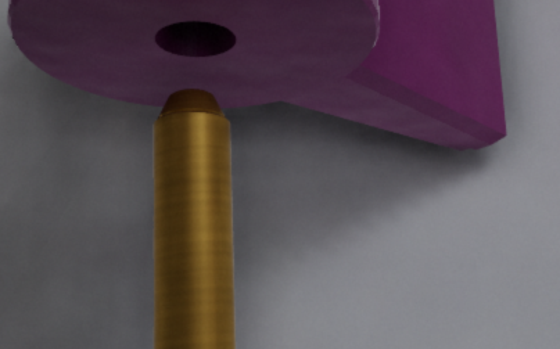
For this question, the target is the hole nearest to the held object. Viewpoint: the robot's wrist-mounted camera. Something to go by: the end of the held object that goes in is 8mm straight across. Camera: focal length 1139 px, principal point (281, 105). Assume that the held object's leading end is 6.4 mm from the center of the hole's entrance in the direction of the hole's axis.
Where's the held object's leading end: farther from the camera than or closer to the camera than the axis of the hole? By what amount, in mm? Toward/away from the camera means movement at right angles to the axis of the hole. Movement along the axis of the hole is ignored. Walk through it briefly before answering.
Leading end at (191, 95), hole at (195, 39)
Gap along the axis ≈ 6.4 mm
Pushed straight in, it lands at (192, 40)
Its miss has a component of 0.7 px farther from the camera
Scale that way ≈ 4.1 px/mm
Offset = 0.7 / 4.1 = 0.2 mm
Final answer: farther, 0.2 mm
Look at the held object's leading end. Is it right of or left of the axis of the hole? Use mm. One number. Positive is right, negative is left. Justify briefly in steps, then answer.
Leading end at (191, 95), hole at (195, 39)
Gap along the axis ≈ 6.4 mm
Pushed straight in, it lands at (192, 40)
Its miss has a component of 3.1 px left
Scale that way ≈ 9.38 px/mm
Offset = 3.1 / 9.38 = 0.3 mm
Final answer: -0.3
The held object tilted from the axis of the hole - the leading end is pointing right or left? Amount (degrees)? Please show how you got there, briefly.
Leading end at (191, 95)
20 mm back along its center line: (193, 284)
If it were straight, that would be at (187, 282)
The difference has a component of 6.1 px right
At about 10.19 px/mm, that's 6.1 / 10.19 = 0.6 mm
Its tail end leans asin(0.6 / 20) = 2° that way, so its leading end points left
Final answer: left, 2°
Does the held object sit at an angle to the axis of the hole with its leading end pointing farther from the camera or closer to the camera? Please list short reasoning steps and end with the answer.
Leading end at (191, 95)
20 mm back along its center line: (193, 284)
If it were straight, that would be at (187, 282)
The difference has a component of 2.4 px farther from the camera
At about 2.46 px/mm, that's 2.4 / 2.46 = 1.0 mm
Its tail end leans asin(1.0 / 20) = 3° that way, so its leading end points closer to the camera
Final answer: closer
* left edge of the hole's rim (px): (154, 38)
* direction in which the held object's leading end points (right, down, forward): [-0.04, -0.94, 0.34]
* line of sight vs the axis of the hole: 64°
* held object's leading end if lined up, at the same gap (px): (194, 94)
